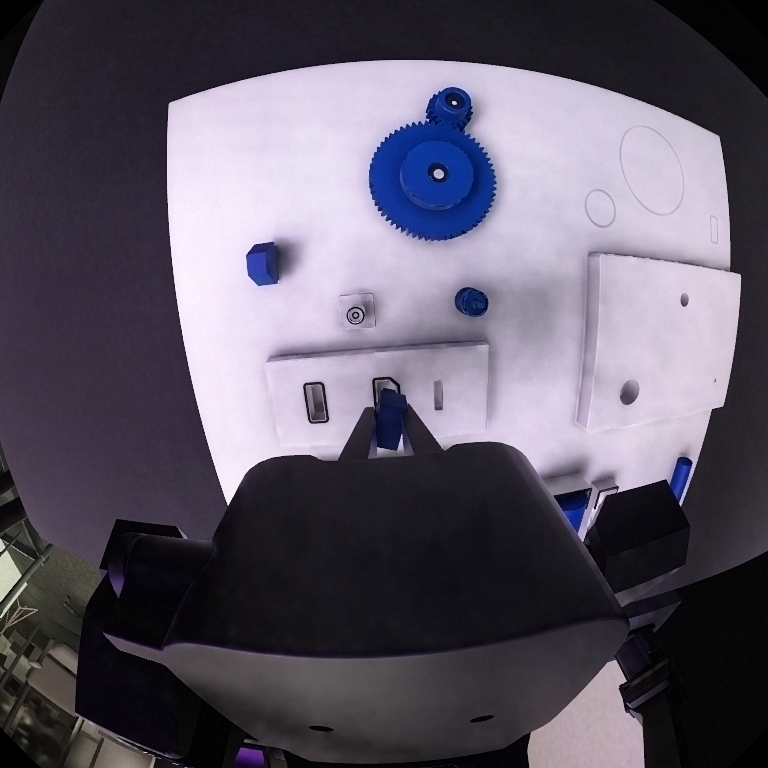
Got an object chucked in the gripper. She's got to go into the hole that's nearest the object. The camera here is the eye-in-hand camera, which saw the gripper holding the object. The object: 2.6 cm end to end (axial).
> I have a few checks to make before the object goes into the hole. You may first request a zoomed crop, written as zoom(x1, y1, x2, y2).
zoom(320, 360, 420, 460)
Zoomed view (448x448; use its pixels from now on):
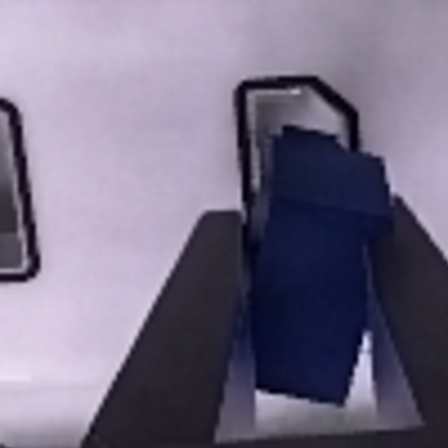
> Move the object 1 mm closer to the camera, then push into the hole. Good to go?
Yes. It's already straight, so go ahead.
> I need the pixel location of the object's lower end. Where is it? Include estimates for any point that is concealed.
(301, 198)
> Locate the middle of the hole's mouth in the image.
(301, 168)
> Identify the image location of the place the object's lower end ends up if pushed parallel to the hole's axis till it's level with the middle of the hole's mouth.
(298, 176)
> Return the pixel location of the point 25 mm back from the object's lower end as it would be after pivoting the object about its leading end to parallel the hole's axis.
(311, 294)
